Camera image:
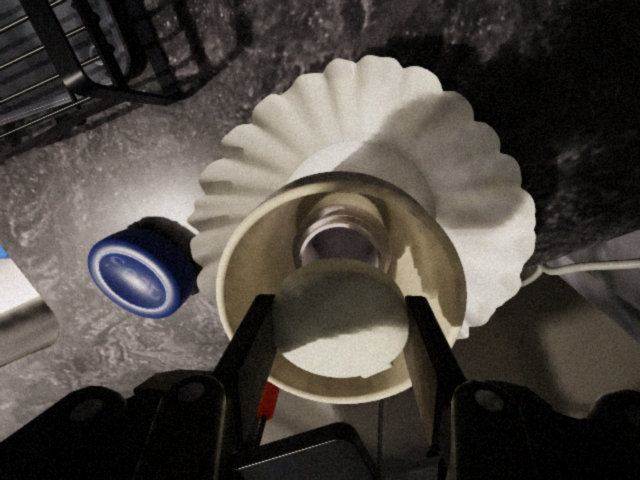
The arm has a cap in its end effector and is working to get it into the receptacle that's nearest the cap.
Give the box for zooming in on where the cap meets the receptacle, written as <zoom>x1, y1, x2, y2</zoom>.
<zoom>160, 100, 540, 480</zoom>
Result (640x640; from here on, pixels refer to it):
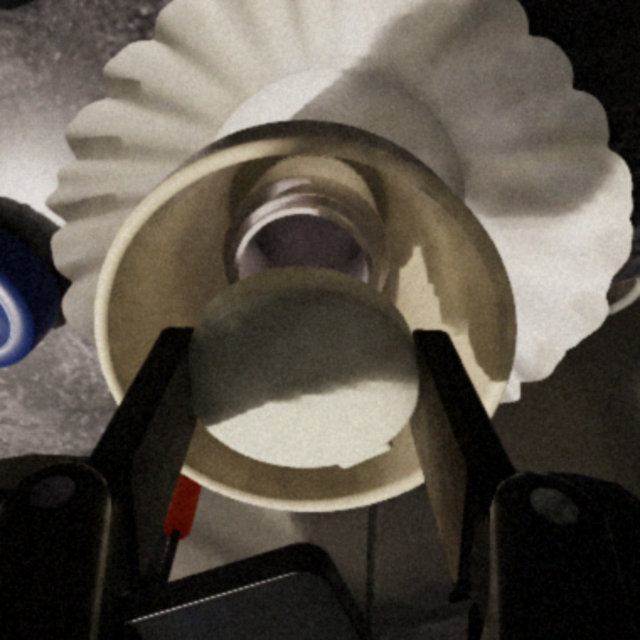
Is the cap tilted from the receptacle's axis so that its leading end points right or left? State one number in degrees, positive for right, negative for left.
-0.4
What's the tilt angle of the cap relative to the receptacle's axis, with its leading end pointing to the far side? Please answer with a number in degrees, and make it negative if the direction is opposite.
-9.6
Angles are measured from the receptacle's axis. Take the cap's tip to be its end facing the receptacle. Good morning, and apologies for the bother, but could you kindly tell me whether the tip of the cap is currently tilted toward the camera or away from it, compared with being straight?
Toward
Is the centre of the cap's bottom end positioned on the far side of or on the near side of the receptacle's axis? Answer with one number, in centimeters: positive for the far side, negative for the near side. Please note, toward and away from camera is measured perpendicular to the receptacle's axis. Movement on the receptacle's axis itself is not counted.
-0.03
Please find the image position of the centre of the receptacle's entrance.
x=298, y=347
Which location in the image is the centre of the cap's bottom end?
x=301, y=360
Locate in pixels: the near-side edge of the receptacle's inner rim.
x=304, y=152
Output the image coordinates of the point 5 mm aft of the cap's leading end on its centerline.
x=300, y=378
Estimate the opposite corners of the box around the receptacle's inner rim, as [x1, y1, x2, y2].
[106, 153, 498, 500]
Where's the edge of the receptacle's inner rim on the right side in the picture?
x=499, y=355
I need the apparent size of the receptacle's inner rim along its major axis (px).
394
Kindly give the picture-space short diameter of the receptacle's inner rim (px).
344
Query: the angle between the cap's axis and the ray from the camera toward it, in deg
41.1
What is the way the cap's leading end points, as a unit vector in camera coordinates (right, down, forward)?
[0.06, -0.48, 0.88]
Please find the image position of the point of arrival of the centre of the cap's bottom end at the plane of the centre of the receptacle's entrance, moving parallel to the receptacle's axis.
x=301, y=346
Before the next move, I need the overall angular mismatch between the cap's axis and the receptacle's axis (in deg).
9.6
